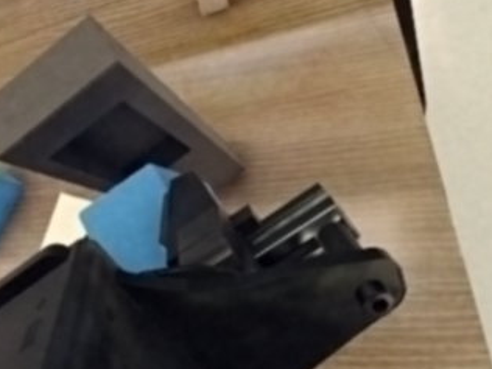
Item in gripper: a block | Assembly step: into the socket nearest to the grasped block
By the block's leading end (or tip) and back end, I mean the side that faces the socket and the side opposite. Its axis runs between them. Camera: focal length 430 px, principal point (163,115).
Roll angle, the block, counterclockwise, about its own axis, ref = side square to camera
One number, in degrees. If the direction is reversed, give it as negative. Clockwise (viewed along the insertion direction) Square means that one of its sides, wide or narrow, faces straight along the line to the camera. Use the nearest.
18
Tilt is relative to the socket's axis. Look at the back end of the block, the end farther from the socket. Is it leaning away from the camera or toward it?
Away
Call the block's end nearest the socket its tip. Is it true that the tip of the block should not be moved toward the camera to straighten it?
Yes
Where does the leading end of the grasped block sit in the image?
(151,195)
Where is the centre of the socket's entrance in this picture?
(130,153)
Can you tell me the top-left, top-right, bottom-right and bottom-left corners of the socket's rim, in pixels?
(47,159), (121,100), (192,149), (136,190)
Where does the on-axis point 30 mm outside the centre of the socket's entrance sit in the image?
(166,218)
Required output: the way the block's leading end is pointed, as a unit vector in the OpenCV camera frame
[-0.48, -0.78, 0.40]
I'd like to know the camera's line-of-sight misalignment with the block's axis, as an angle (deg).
75°
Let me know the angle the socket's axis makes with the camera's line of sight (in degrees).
62°
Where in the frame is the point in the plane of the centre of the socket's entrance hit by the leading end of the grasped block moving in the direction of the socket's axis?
(129,154)
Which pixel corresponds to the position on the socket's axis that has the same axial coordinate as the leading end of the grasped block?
(152,194)
